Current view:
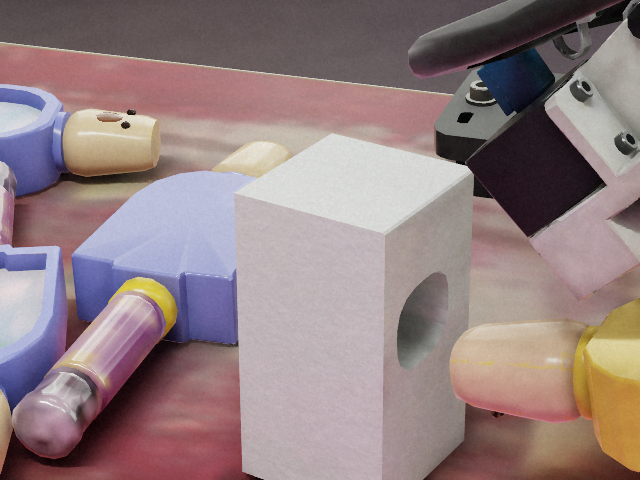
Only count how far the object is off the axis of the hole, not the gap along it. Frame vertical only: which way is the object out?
Toward the bottom

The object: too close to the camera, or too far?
Too close

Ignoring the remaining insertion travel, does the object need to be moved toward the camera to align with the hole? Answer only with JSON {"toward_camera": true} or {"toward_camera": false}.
{"toward_camera": false}

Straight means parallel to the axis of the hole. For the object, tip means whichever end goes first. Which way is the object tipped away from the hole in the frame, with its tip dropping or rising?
dropping

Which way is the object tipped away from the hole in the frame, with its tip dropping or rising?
dropping
